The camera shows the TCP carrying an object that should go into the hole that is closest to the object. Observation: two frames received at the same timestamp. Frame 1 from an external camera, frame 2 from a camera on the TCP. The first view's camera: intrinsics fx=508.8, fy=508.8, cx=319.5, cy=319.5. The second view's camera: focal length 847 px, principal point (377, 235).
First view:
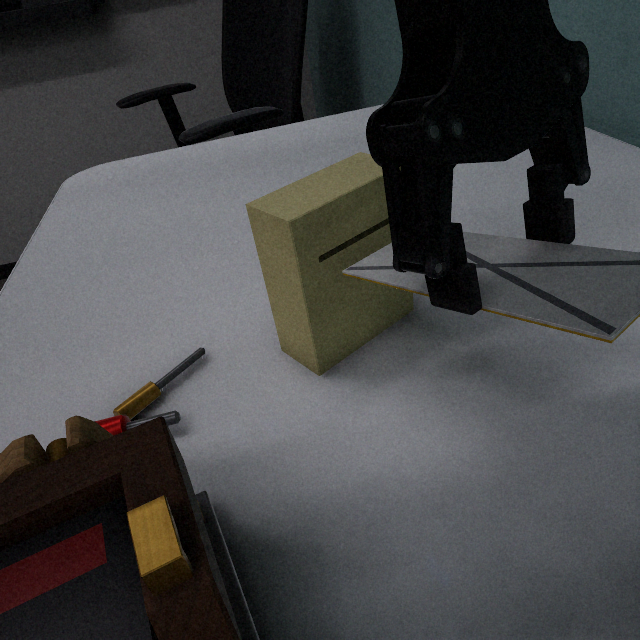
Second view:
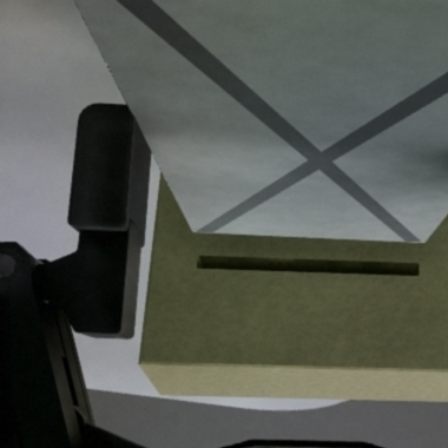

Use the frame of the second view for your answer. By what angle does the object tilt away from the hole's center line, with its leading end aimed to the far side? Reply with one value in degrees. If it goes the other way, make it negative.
10.5
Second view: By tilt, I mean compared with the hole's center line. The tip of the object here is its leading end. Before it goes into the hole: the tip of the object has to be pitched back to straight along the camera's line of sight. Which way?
Toward the lens
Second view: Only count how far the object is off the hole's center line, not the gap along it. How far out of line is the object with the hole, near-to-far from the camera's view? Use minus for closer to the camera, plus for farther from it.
+2.0 mm
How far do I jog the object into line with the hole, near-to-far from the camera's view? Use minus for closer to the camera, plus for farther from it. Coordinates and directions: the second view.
-2.0 mm
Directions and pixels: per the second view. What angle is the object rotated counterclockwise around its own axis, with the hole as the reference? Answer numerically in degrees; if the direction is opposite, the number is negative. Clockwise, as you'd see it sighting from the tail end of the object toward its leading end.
-0.1
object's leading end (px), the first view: (383, 249)
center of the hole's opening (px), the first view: (359, 237)
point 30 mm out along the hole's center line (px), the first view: (401, 253)
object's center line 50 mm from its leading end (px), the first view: (462, 263)
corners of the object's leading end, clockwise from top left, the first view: (341, 270), (419, 226), (420, 230), (343, 275)
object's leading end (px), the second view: (310, 233)
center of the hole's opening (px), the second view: (309, 265)
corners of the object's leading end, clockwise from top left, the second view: (192, 222), (425, 233), (425, 243), (191, 232)
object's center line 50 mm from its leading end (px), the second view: (317, 175)
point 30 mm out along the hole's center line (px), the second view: (310, 219)
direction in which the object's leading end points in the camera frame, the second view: [-0.10, 0.21, 0.97]
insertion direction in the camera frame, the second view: [-0.08, 0.38, 0.92]
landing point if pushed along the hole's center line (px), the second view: (309, 258)
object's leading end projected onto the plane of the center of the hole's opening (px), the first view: (359, 240)
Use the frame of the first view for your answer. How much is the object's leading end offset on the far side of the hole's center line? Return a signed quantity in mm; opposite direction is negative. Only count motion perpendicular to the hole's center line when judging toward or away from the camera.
1.2
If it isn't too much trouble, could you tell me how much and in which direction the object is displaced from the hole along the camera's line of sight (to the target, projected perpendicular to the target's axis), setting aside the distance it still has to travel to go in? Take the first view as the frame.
1.2 mm away from the camera
